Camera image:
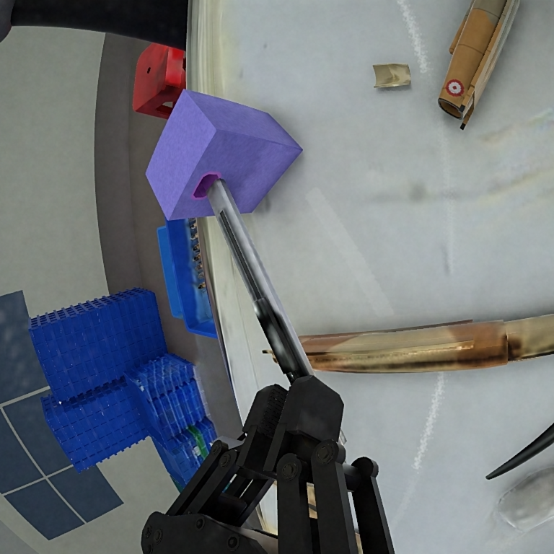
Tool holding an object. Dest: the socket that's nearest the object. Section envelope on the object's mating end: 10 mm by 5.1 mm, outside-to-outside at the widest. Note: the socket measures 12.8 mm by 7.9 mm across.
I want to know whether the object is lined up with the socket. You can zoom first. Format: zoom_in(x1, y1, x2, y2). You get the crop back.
zoom_in(170, 160, 290, 280)
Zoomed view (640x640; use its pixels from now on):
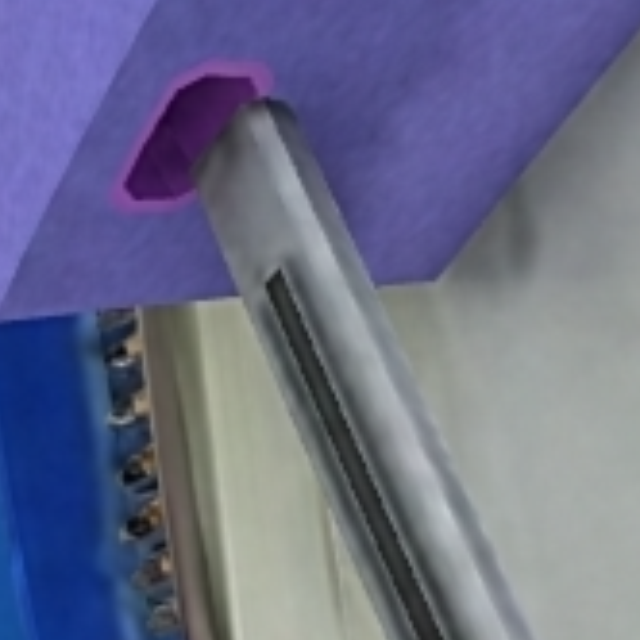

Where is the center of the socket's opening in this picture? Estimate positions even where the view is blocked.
(189, 139)

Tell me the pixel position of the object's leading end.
(239, 141)

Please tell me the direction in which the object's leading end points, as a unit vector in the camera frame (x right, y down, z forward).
[-0.42, -0.89, 0.19]

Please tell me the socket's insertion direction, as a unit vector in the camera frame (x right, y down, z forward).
[-0.54, -0.82, 0.20]

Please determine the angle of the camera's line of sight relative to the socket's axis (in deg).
54°

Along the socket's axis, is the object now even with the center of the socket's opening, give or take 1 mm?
yes

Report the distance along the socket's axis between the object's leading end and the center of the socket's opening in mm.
0.7 mm

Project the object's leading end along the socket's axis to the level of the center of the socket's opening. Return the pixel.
(236, 135)

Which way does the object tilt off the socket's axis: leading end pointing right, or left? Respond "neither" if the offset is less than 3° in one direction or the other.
right

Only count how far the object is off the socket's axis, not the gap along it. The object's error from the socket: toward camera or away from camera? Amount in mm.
Away from camera, 3.0 mm.

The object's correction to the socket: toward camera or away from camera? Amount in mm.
Toward camera, 3.0 mm.

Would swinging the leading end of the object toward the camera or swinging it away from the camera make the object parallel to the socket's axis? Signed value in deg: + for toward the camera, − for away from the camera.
-1

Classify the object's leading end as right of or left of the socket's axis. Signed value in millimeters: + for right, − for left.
3.1

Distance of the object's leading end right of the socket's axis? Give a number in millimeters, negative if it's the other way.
3.1
